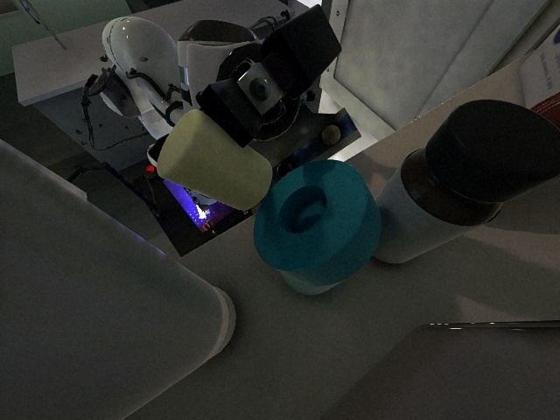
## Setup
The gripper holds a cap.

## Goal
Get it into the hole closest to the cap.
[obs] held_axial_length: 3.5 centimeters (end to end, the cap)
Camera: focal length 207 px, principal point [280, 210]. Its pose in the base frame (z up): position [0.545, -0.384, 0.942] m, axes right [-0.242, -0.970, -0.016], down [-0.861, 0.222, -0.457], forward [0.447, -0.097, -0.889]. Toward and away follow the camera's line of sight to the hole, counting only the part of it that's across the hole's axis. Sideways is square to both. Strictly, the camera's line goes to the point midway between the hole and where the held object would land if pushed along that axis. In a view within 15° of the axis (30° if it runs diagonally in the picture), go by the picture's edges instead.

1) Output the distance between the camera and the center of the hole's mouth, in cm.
10.5 cm
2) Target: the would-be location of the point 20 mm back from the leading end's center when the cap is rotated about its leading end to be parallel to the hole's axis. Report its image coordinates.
[217, 153]
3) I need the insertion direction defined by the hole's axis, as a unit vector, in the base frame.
[-0.30, -0.50, -0.81]
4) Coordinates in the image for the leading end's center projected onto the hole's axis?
[269, 175]
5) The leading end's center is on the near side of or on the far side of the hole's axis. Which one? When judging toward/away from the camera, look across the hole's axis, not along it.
Far side
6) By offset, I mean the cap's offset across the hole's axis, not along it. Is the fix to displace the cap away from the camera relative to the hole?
No
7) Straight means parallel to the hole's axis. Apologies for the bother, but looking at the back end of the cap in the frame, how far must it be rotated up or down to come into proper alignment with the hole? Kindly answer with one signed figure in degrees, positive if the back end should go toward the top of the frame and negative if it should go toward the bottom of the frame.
+8°
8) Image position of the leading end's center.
[252, 184]
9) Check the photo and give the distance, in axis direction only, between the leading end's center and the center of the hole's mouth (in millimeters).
26.8
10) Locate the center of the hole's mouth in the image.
[301, 208]
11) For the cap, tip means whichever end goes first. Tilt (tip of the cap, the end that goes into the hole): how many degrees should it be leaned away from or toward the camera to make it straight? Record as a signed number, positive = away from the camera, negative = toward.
-8°
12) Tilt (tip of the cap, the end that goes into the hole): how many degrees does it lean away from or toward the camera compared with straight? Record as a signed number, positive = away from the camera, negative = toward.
8°
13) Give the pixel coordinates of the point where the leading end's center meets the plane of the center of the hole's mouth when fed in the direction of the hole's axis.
[285, 214]
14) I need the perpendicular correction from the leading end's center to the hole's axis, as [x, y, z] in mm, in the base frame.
[-0.7, -7.8, 5.1]
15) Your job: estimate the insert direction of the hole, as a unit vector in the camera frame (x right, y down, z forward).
[0.57, 0.52, 0.64]
